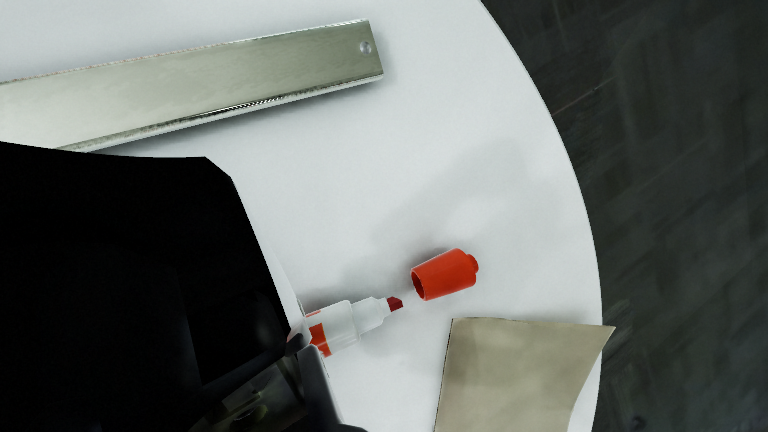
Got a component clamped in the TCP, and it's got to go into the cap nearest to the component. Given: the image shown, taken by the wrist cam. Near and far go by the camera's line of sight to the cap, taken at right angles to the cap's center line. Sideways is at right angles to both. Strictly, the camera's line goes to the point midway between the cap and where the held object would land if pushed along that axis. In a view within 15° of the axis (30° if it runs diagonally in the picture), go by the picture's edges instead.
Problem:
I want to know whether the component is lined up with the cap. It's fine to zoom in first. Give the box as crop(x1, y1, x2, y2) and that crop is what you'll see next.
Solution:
crop(340, 200, 470, 330)
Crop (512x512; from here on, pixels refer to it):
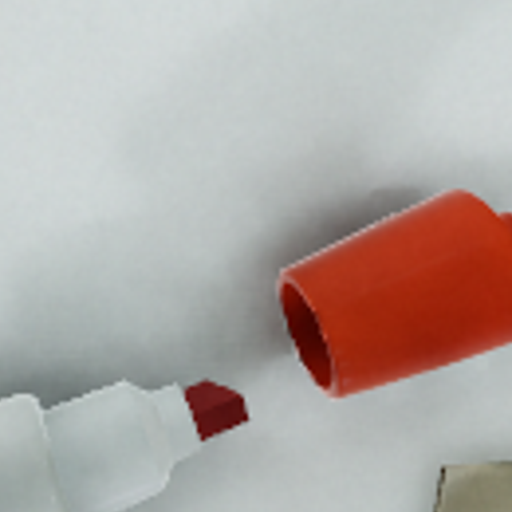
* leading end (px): [241, 400]
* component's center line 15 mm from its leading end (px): [105, 456]
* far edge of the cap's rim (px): [293, 340]
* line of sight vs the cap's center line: 74°
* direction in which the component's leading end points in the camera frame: [0.93, -0.30, 0.23]
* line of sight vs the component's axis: 80°
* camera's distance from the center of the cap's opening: 10.4 cm
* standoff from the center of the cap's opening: 9.9 mm
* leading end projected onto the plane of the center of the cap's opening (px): [325, 365]
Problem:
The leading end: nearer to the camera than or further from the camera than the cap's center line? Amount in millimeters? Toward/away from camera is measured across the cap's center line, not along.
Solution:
nearer, 2.2 mm
